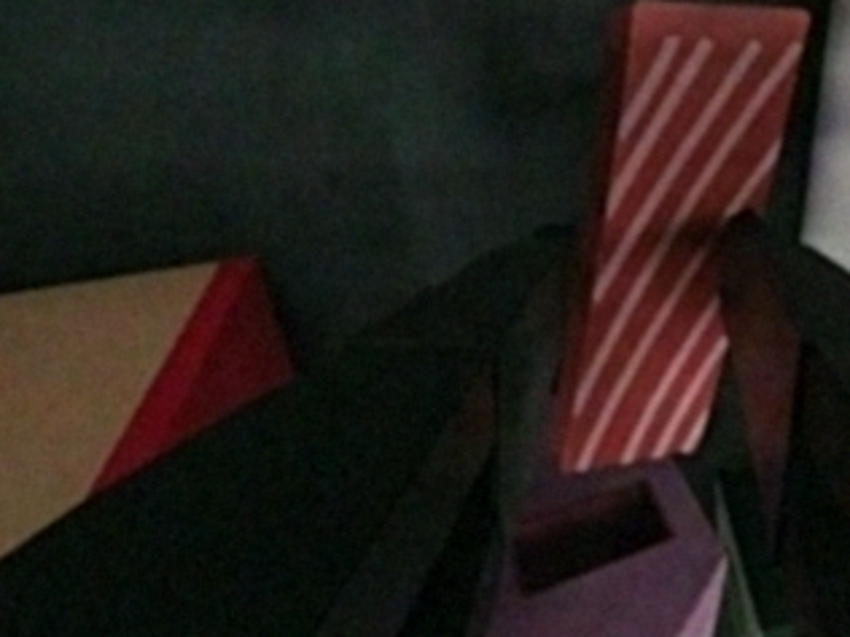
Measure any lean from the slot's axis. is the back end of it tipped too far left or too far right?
right

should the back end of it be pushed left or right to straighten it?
left

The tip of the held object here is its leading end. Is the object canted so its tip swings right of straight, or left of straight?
Left

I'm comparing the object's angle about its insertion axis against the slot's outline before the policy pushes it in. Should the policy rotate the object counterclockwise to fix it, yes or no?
Yes.

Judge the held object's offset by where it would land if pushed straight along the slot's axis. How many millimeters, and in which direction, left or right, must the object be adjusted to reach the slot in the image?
4.3 mm, left

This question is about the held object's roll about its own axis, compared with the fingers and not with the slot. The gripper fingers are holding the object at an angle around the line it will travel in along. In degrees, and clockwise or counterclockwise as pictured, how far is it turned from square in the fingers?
20 degrees, counterclockwise

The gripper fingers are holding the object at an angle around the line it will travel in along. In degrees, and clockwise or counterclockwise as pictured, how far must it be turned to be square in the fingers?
20 degrees, clockwise

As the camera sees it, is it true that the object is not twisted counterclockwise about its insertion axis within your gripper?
No

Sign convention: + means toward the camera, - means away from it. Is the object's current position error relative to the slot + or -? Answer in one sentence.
The error is -.
